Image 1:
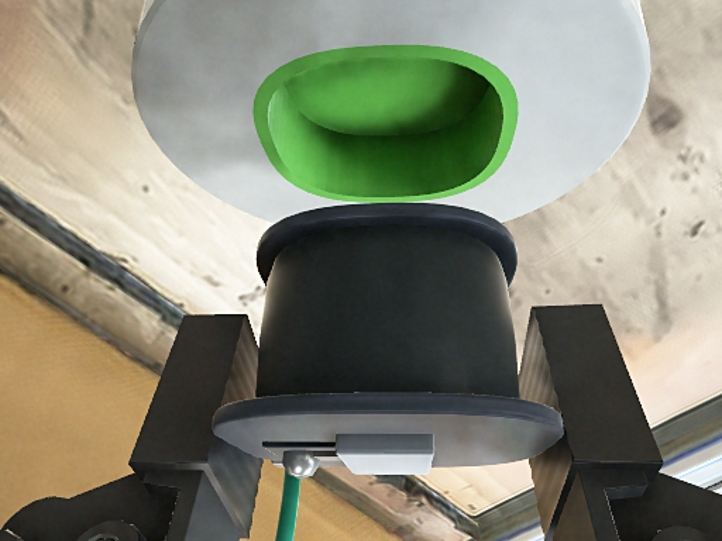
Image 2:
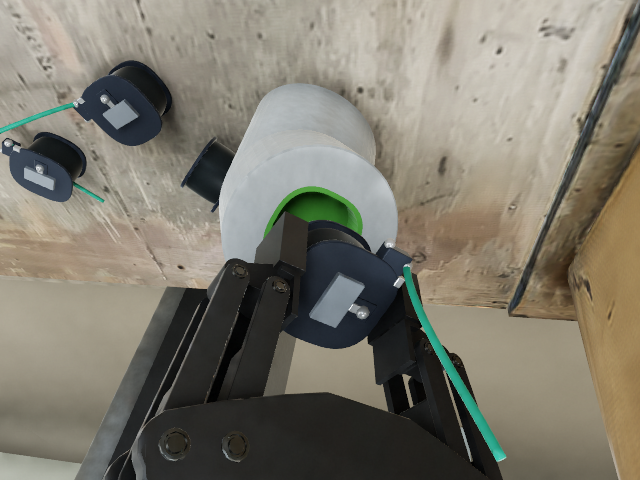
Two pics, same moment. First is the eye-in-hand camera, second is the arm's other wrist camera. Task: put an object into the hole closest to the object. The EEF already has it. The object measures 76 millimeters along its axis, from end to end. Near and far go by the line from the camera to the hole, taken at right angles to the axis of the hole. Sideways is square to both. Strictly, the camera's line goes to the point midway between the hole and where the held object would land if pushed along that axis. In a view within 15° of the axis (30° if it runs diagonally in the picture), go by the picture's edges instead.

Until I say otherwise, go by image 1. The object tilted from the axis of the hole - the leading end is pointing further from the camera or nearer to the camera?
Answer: further
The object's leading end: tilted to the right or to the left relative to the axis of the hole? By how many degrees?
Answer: left, 1°
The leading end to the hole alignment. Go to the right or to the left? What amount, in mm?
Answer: 0 mm
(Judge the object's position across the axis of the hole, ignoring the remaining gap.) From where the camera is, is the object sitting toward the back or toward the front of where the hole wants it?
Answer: front
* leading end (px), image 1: [386, 270]
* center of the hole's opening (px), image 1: [385, 140]
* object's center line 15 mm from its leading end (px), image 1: [386, 387]
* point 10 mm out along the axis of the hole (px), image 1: [384, 201]
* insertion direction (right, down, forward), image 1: [0.02, -0.93, 0.38]
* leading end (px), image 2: [322, 264]
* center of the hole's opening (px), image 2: [313, 235]
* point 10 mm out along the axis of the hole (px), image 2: [319, 245]
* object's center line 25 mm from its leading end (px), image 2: [338, 305]
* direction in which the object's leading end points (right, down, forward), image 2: [-0.18, -0.44, 0.88]
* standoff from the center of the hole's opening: 21 mm
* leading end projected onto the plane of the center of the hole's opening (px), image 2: [309, 240]
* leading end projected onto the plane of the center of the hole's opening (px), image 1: [387, 130]
